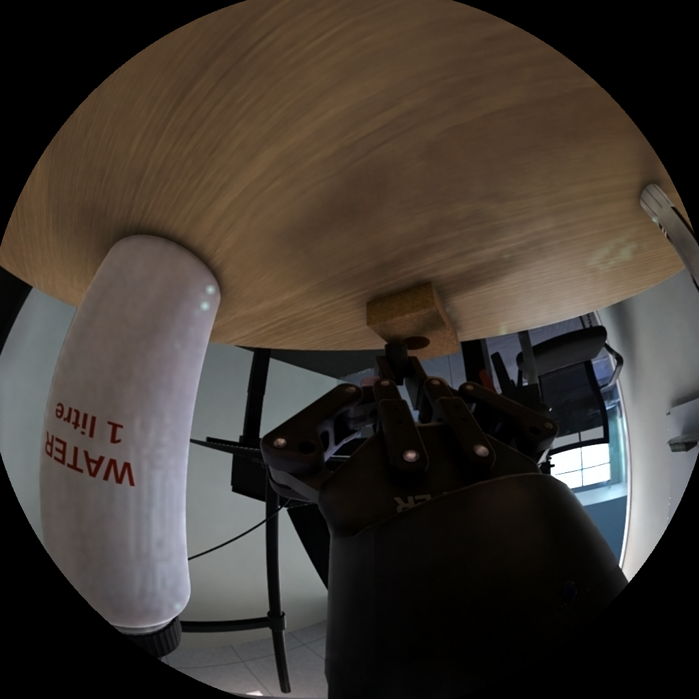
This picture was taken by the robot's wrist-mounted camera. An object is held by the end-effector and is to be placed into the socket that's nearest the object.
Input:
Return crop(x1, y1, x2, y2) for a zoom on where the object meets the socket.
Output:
crop(330, 310, 450, 430)
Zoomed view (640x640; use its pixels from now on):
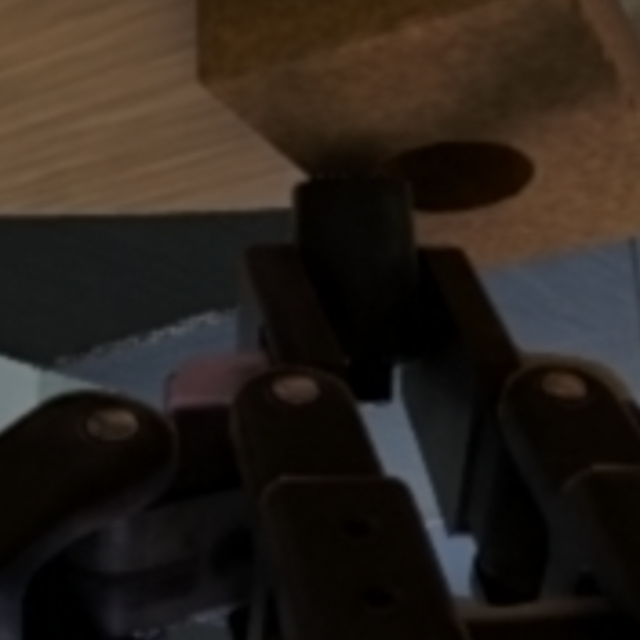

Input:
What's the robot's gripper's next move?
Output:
Swing the object's rear end 2.8 degrees to the right and 14.3 degrees toward the viewer, pivoting on its leading end. Shift the object 14 mm to the right and 7 mm away from the viewer. Then push it straight in.
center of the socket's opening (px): (452, 178)
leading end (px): (351, 185)
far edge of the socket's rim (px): (452, 213)
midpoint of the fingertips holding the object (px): (348, 313)
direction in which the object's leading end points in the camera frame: [0.01, -0.99, 0.17]
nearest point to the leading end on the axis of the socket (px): (454, 199)
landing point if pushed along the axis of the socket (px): (349, 164)
